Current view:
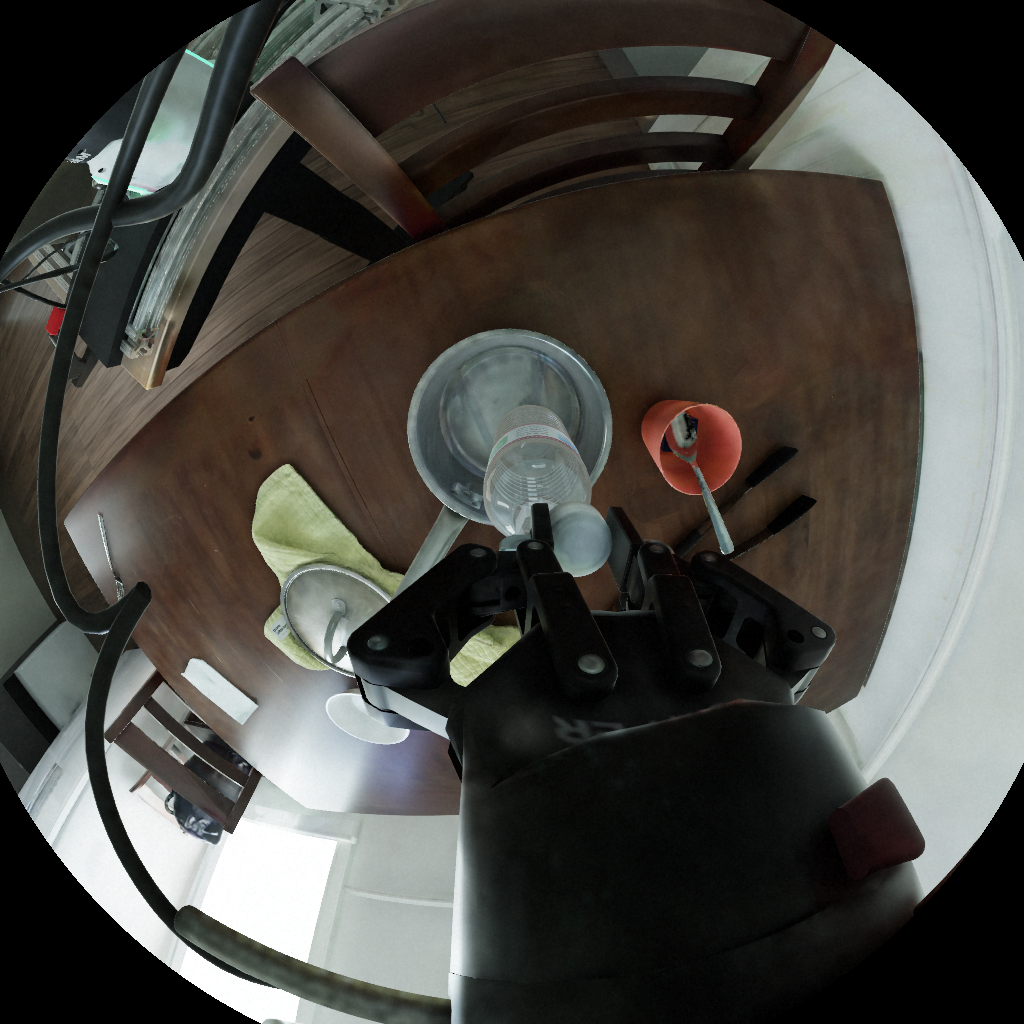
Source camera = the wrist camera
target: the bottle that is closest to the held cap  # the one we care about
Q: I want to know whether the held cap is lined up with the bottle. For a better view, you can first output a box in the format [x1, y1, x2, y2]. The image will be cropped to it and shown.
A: [470, 460, 640, 630]
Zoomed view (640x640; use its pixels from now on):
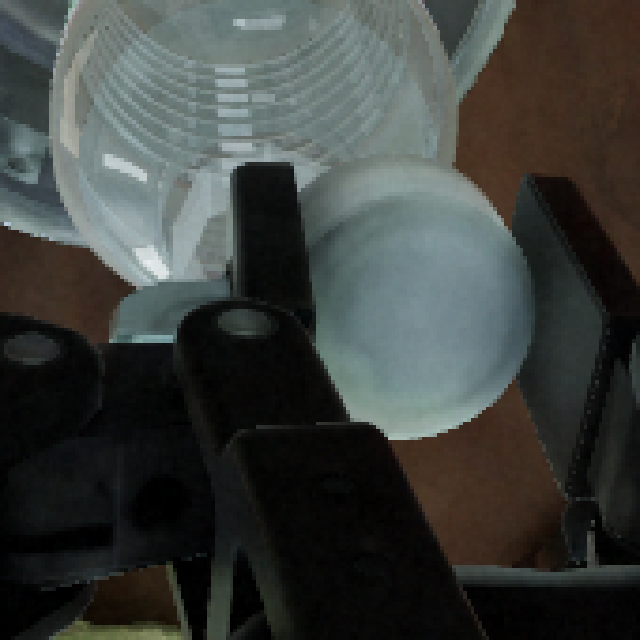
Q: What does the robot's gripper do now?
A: Tilt the held cap's tail end 3.0° to the left and 7.1° away from the viewer, pivoting on its leading end. Move the held cap 14.2 mm to the left and 2.2 mm away from the viewer. Then guide it straight on.
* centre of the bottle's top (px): (269, 273)
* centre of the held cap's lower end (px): (386, 272)
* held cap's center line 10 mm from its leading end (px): (400, 302)
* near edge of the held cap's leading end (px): (365, 154)
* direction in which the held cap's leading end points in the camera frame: [-0.01, -0.29, 0.96]
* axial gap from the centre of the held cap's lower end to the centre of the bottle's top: 9.4 mm
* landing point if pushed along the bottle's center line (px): (377, 237)
